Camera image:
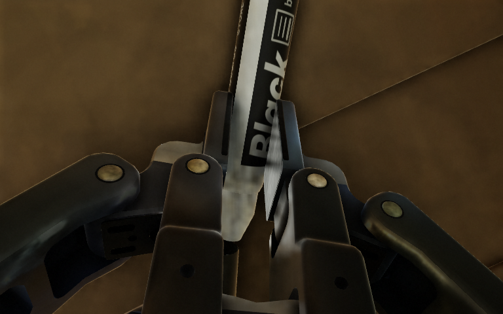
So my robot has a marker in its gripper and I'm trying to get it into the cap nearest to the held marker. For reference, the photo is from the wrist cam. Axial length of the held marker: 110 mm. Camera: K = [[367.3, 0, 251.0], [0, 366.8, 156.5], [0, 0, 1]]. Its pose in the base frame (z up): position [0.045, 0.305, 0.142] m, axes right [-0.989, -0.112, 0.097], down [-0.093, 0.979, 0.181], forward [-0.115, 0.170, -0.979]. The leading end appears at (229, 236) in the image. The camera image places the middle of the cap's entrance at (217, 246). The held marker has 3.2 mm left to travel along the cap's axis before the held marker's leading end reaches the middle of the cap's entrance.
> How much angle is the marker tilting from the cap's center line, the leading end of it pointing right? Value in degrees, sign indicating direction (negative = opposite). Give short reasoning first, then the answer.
Leading end at (229, 236)
50 mm back along its center line: (253, 99)
If it were straight, that would be at (251, 98)
The difference has a component of 2.3 px right
At about 2.94 px/mm, that's 2.3 / 2.94 = 0.8 mm
Its rear end leans asin(0.8 / 50) = 1° that way, so its leading end points left
=> -1
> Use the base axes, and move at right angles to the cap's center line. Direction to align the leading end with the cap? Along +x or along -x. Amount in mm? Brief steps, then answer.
Move right ≈ -3.8 mm, along [-1.00, 0.04, 0.08]
Move to the far side ≈ -2.7 mm, along [-0.08, 0.01, -1.00]
x: -3.8 × -1.0 + -2.7 × -0.08 = 4.0 mm
=> 4.0 mm +x
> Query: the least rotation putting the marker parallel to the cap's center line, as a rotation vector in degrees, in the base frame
[1, 0, 1]
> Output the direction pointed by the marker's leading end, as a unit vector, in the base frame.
[0.06, 1.00, -0.01]
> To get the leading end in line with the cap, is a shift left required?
Yes
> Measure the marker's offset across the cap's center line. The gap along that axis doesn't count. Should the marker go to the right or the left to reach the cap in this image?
The left
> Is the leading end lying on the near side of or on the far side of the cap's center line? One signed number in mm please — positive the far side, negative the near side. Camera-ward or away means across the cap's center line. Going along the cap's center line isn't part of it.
2.7
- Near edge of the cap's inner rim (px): (216, 255)
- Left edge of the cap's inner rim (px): (197, 243)
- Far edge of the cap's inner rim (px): (219, 238)
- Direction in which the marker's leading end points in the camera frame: [-0.17, 0.97, 0.17]
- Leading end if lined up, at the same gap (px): (218, 238)
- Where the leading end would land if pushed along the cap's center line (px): (228, 245)
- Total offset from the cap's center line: 4.7 mm
